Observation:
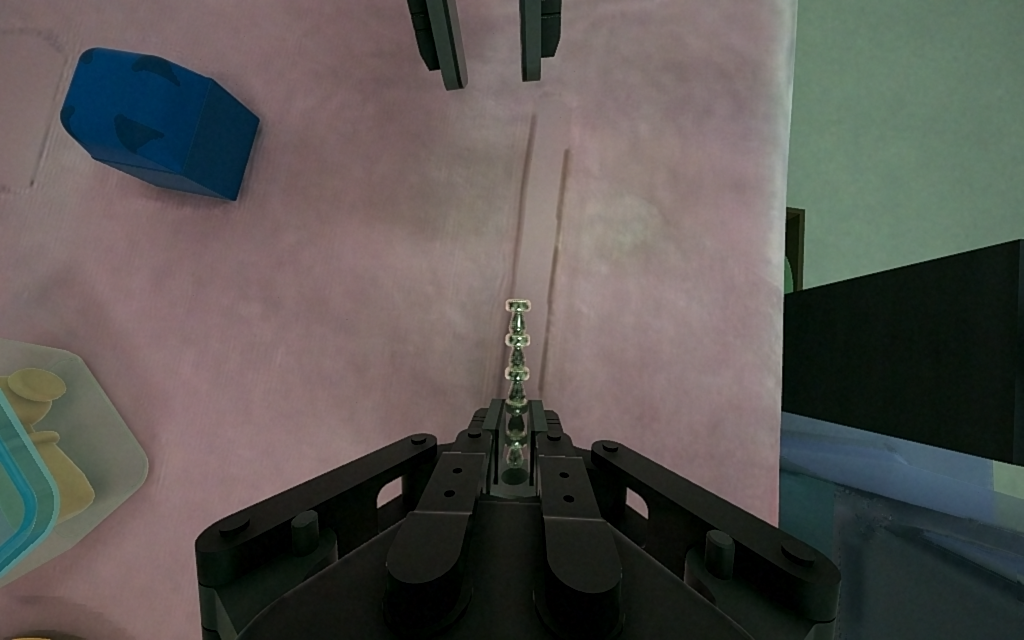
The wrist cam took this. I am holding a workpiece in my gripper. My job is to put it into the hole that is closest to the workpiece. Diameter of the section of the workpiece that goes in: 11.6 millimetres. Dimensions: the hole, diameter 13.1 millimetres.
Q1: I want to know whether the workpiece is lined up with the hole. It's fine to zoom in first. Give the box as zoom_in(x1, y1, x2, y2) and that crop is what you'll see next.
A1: zoom_in(460, 360, 590, 490)
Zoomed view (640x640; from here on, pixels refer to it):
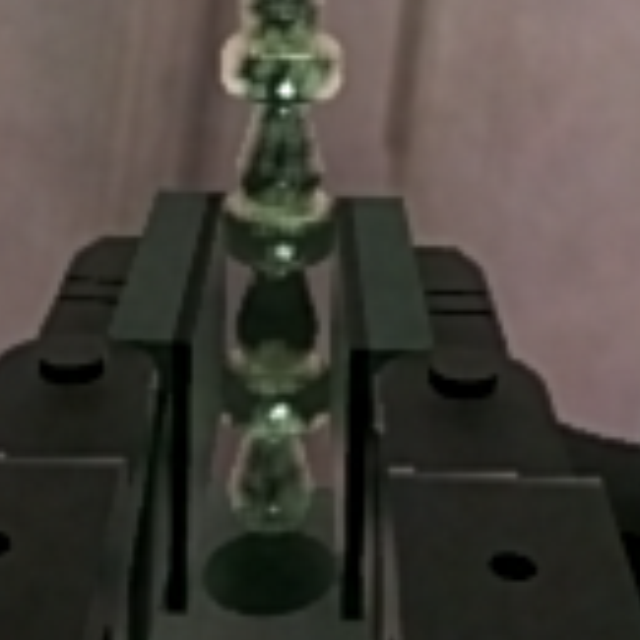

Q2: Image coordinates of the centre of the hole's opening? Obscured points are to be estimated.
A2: (269, 571)

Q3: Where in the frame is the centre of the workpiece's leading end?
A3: (270, 518)

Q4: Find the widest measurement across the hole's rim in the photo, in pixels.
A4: 135 px

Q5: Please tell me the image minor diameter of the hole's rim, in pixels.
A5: 87 px

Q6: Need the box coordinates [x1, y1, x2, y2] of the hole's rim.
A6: [202, 528, 337, 617]

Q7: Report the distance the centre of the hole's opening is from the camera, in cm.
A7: 16.5 cm

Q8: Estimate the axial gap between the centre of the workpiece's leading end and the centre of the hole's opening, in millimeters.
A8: 2.2 mm

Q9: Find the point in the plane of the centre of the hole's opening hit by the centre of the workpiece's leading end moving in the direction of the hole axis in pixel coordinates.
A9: (271, 538)

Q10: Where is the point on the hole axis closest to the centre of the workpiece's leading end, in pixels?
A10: (267, 550)

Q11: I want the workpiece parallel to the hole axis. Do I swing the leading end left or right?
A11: right

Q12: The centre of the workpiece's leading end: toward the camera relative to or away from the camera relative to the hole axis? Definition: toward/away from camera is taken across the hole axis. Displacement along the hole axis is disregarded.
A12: away

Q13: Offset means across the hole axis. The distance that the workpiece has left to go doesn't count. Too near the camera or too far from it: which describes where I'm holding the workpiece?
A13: Too far from it.

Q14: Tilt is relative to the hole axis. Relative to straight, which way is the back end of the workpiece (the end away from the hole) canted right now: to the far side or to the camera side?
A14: Far side

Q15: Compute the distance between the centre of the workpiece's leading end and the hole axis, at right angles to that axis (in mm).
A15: 5.1 mm
